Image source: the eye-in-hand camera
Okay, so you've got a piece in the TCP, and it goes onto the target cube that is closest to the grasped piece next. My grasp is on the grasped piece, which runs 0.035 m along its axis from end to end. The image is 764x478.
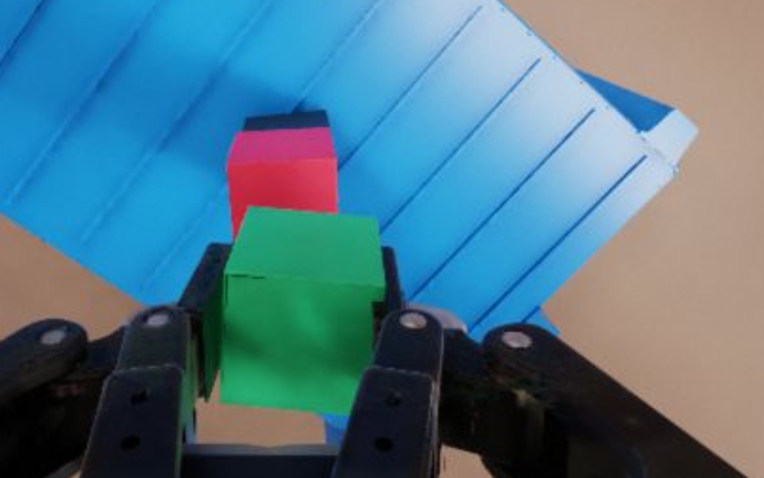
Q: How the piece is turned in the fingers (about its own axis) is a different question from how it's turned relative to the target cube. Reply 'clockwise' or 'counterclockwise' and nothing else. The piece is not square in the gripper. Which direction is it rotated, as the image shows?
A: clockwise

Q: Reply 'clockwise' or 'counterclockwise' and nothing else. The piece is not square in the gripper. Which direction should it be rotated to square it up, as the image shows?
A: counterclockwise

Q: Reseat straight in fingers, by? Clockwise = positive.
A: -6.7°

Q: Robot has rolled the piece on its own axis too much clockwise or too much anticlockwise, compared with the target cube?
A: clockwise

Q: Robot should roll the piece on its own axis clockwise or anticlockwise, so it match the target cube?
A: anticlockwise

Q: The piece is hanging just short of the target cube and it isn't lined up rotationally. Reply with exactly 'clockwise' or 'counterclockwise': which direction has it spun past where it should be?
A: clockwise

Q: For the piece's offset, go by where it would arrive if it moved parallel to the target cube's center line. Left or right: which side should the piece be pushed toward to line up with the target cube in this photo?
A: left

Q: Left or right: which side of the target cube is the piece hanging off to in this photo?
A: right

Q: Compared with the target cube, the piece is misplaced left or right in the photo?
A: Right

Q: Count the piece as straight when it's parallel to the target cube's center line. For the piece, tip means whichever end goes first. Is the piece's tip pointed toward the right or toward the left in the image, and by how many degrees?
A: Toward the right, 5.1°

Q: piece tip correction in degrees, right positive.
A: -5.1

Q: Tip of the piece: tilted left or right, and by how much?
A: Right by 5.1°

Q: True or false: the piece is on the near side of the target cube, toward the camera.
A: False

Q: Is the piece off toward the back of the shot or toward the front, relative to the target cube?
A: Toward the back
